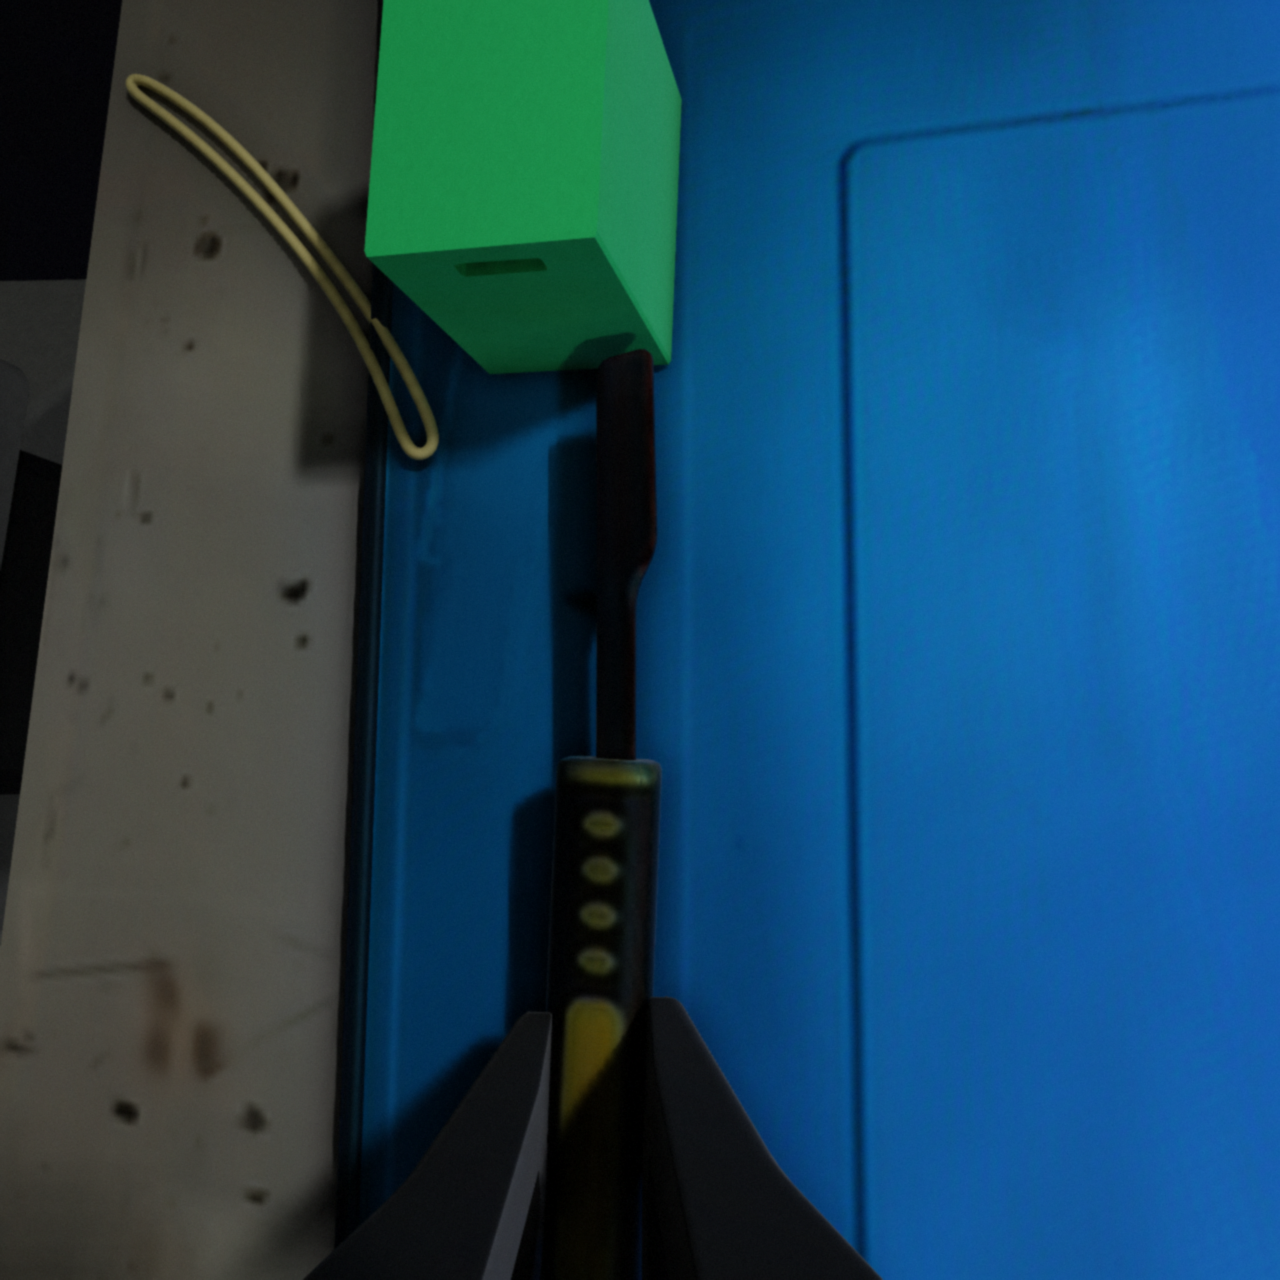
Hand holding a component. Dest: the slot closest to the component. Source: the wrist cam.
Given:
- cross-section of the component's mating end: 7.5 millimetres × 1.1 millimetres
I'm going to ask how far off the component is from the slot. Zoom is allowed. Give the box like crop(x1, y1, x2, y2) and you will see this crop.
crop(340, 170, 830, 660)
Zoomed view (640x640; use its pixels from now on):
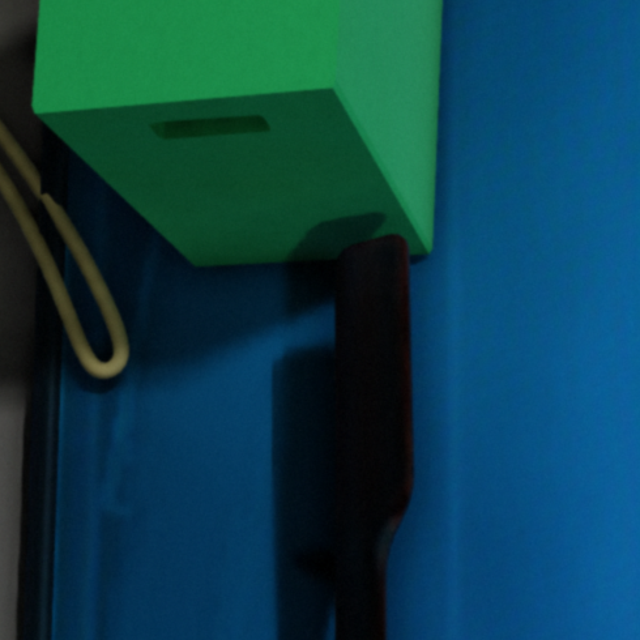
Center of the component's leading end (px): (374, 236)
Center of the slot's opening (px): (209, 126)
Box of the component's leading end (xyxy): [338, 231, 411, 240]
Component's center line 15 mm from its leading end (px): (368, 413)
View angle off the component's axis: 71 degrees
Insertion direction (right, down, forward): [0.04, -0.99, 0.11]
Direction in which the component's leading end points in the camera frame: [0.04, -1.00, 0.06]
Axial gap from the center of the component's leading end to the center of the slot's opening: 4 mm
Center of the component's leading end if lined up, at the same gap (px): (206, 171)
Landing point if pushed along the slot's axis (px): (376, 195)

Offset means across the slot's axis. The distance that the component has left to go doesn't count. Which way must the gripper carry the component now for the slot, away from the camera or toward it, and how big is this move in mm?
Toward the camera, 10 mm.

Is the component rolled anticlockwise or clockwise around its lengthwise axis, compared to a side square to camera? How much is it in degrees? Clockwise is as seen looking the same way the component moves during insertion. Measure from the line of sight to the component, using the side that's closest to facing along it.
19 degrees anticlockwise

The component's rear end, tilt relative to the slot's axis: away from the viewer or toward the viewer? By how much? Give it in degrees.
3 degrees away

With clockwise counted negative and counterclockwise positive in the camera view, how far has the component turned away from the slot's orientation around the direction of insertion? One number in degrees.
+3°

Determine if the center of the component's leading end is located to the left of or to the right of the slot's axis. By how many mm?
13 mm right
